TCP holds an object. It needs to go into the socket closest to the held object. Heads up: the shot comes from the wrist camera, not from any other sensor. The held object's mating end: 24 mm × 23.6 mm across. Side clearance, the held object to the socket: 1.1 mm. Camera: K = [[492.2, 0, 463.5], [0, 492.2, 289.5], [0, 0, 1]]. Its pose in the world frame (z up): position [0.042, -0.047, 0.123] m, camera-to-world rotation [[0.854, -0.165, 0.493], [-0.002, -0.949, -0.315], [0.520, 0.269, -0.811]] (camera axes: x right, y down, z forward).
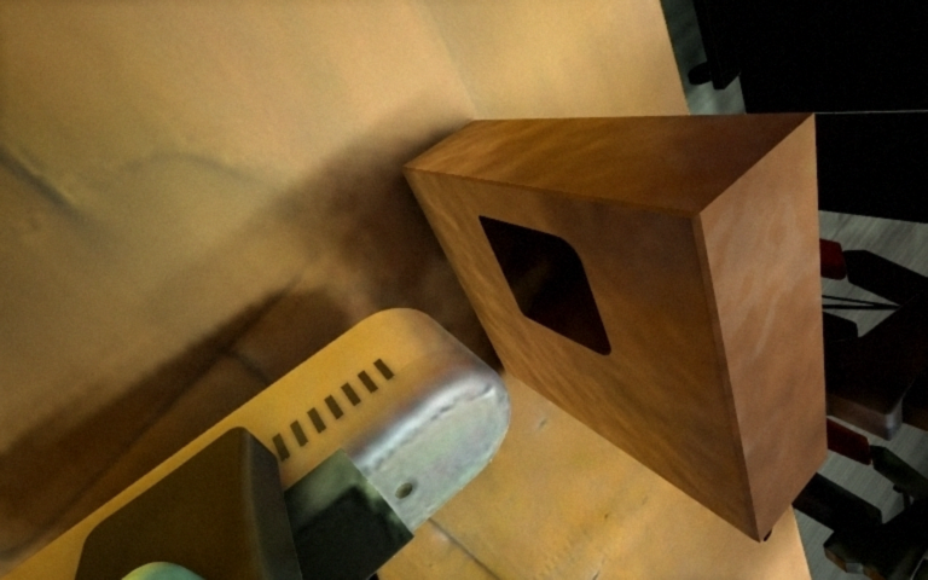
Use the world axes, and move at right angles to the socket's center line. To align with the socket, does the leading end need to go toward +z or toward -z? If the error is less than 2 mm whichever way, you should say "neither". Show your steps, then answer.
Move toward the bottom of the picture ≈ -1.6 mm, along [0.36, -0.70, 0.62]
Move further from the camera ≈ -1.8 mm, along [0.29, -0.55, -0.79]
z: -1.6 × 0.62 + -1.8 × -0.79 = 0.4 mm
Final answer: neither
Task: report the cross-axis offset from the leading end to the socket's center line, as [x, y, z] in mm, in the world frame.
[-1.1, 2.1, 0.4]
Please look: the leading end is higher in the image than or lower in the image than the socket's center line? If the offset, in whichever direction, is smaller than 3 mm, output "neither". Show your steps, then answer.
Leading end at (471, 355), socket at (543, 284)
Gap along the axis ≈ 17.9 mm
Pushed straight in, it lands at (545, 294)
Its miss has a component of 8.9 px toward the bottom of the picture
Scale that way ≈ 5.55 px/mm
Offset = 8.9 / 5.55 = 1.6 mm
Final answer: neither
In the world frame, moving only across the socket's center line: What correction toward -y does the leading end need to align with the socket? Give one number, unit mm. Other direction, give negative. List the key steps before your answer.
Move toward the bottom of the picture ≈ -1.6 mm, along [0.36, -0.70, 0.62]
Move further from the camera ≈ -1.8 mm, along [0.29, -0.55, -0.79]
y: -1.6 × -0.7 + -1.8 × -0.55 = 2.1 mm
Final answer: -2.1
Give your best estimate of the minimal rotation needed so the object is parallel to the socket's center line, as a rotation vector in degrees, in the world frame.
[0, 1, 0]
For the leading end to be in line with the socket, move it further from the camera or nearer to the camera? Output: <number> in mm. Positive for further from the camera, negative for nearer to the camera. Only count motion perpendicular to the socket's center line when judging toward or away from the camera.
-1.8
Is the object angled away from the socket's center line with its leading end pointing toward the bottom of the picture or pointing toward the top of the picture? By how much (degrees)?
1° down
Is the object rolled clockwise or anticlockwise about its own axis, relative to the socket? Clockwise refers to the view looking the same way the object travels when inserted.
Clockwise
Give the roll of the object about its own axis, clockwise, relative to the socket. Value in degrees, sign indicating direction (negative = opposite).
8
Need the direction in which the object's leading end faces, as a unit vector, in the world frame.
[0.89, 0.46, 0.02]
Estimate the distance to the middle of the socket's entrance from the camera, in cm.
9.0 cm
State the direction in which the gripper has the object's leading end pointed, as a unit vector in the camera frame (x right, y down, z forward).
[0.77, -0.57, 0.28]
